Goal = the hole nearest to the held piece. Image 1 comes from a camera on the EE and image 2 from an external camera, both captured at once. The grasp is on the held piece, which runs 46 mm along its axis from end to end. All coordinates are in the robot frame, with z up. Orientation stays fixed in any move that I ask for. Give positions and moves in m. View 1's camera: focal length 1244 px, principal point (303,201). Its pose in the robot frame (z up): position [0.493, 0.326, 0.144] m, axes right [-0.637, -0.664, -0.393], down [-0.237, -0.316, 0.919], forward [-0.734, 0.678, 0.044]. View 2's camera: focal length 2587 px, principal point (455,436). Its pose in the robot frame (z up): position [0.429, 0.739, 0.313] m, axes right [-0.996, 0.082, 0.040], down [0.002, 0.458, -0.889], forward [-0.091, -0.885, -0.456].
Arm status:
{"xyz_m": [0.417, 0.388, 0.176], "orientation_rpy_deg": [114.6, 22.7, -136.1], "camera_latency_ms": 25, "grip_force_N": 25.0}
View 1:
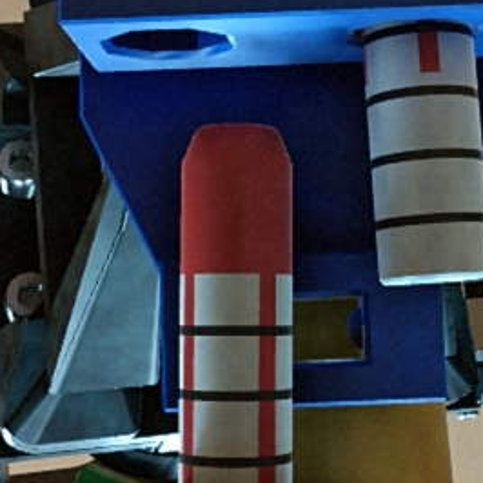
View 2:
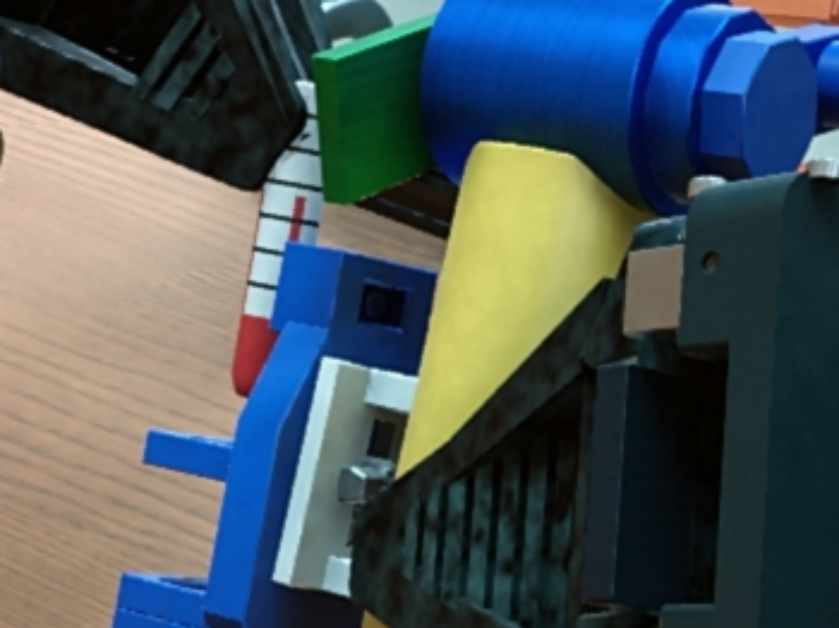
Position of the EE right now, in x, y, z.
[0.417, 0.388, 0.176]
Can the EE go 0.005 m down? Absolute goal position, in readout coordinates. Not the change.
[0.417, 0.388, 0.171]
